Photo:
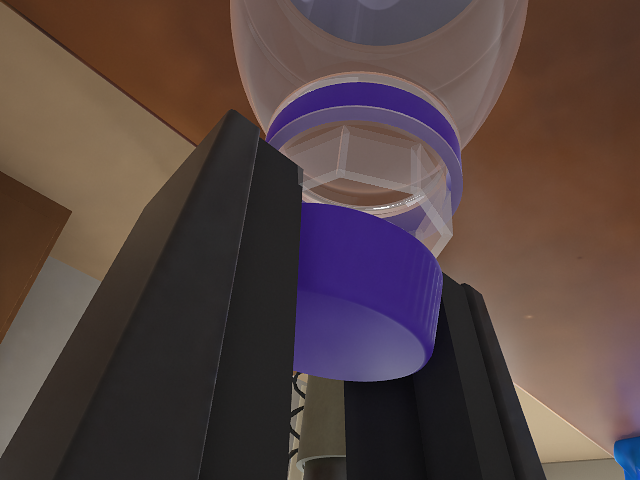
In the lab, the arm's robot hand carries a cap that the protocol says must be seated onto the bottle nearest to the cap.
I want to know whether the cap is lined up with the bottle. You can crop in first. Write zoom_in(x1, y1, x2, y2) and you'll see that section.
zoom_in(150, 80, 500, 430)
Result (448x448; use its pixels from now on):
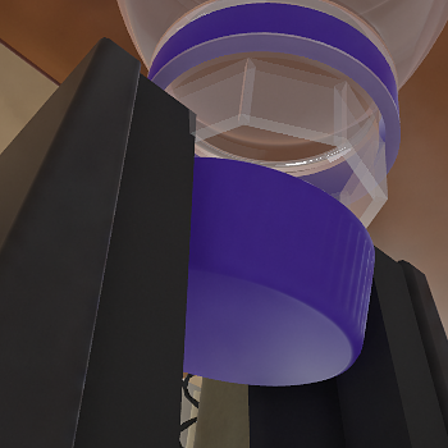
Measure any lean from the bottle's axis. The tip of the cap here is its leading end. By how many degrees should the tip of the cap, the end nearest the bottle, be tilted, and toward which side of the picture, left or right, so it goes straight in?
4.9° to the left
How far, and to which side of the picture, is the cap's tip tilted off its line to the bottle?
4.9° to the right
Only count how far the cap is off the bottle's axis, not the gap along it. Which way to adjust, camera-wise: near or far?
Near.
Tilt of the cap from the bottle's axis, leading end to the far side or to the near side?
near side
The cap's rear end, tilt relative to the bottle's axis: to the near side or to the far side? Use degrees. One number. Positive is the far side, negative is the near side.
3.2
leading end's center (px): [233, 242]
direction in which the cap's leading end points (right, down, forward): [0.20, -0.82, 0.54]
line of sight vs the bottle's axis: 52.8 degrees
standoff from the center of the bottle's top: 1.7 mm
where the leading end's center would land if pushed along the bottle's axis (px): [234, 231]
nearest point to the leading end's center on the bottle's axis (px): [259, 213]
